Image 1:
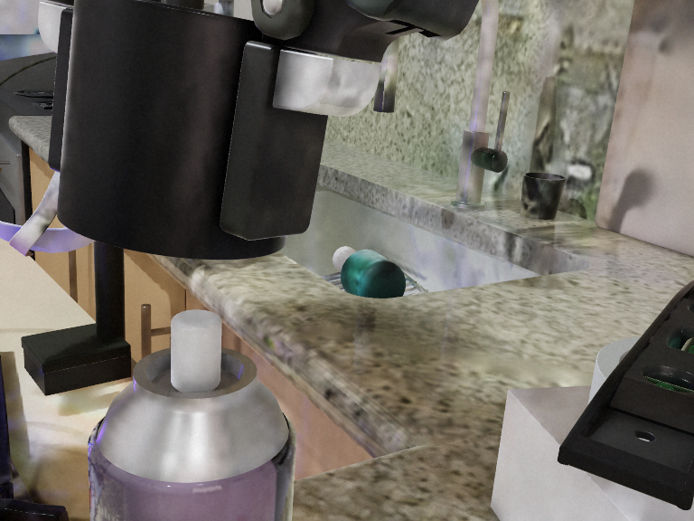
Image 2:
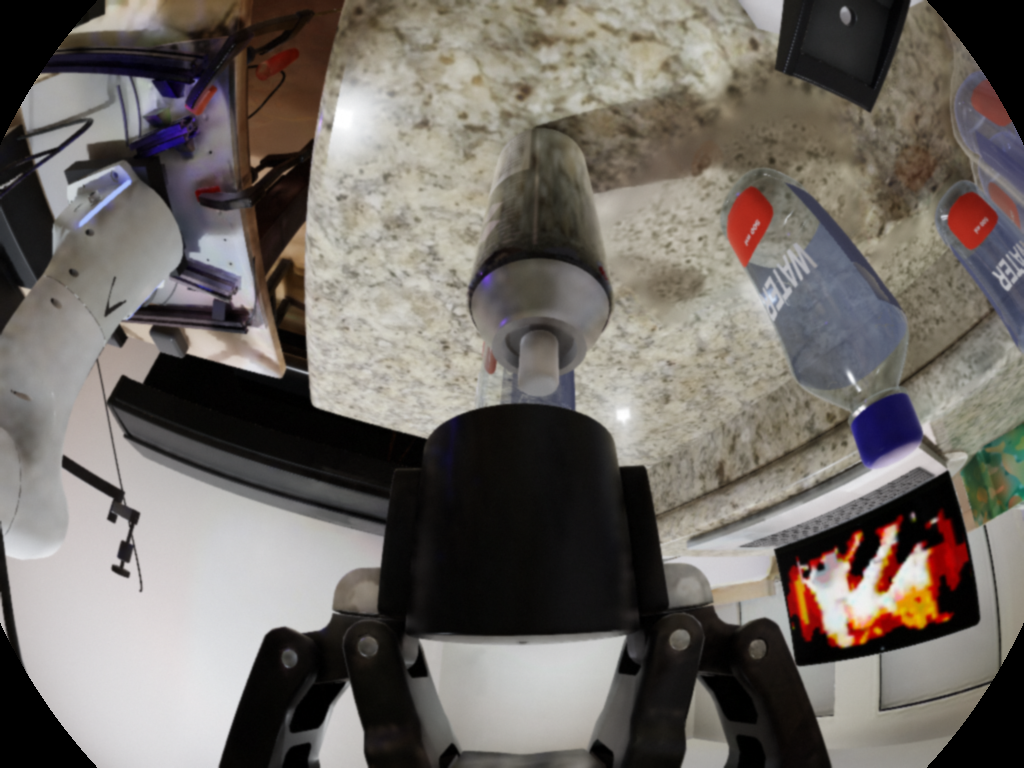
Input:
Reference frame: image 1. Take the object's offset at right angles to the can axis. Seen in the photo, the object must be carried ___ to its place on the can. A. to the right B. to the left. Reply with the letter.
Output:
A
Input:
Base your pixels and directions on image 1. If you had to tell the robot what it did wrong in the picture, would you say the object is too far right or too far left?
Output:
I'd say it's too far left.
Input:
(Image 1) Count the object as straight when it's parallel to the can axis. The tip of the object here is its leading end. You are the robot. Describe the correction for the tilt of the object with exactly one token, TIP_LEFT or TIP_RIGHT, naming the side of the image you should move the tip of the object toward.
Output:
TIP_RIGHT
